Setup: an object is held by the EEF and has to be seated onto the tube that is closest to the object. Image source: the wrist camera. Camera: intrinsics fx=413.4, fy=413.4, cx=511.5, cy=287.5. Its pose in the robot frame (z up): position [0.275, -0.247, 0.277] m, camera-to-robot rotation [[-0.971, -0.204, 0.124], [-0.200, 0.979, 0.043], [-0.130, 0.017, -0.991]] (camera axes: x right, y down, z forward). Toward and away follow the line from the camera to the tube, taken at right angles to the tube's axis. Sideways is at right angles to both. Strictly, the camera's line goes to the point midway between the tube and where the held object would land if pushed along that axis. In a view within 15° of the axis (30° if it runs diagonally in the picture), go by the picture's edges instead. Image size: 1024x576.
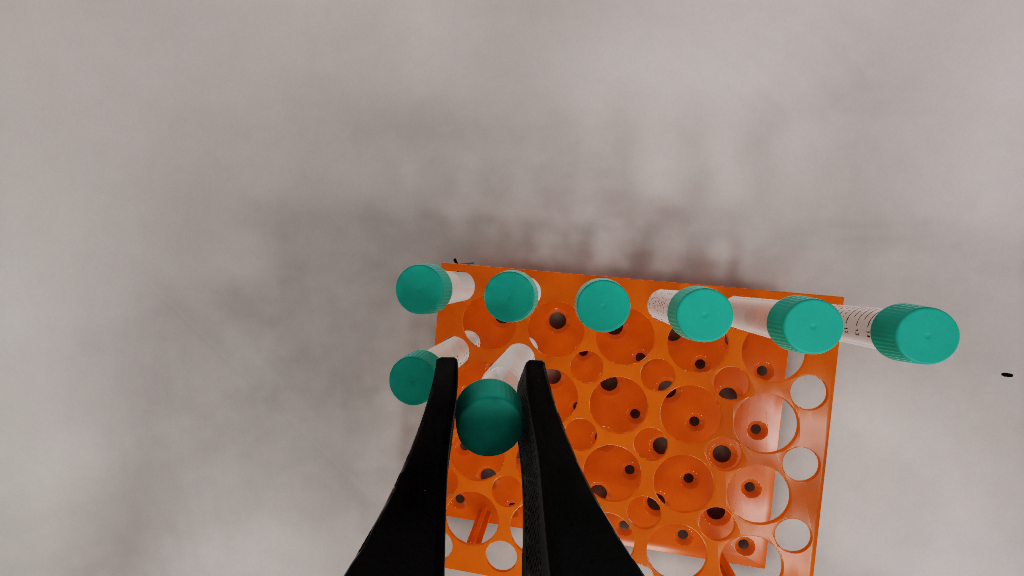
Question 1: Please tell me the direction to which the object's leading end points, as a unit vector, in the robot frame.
[0.26, -0.13, -0.96]
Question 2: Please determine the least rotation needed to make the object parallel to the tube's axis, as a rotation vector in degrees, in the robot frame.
[7, 15, 0]
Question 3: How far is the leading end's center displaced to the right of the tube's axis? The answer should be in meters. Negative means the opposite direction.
0.000
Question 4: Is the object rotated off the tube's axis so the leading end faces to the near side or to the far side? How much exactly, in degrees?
near side, 2°
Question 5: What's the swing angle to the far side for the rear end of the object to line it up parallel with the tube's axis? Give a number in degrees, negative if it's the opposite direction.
-2
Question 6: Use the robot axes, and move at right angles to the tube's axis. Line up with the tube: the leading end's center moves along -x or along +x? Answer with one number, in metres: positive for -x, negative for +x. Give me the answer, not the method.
0.000
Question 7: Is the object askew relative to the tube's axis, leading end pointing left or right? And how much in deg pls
left, 17°
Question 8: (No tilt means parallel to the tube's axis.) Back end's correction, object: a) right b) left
b
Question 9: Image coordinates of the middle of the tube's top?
(501, 386)
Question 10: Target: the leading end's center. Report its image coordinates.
(488, 409)
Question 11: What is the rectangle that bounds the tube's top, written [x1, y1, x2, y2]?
[480, 365, 521, 407]
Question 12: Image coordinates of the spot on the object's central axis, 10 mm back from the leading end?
(490, 425)
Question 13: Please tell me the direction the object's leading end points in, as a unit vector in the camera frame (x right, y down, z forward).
[-0.10, -0.19, 0.98]
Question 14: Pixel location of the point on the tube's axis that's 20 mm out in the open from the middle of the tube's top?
(492, 401)
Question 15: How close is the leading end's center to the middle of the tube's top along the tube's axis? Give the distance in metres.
0.028 m
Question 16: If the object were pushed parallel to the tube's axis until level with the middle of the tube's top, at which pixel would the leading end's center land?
(502, 386)
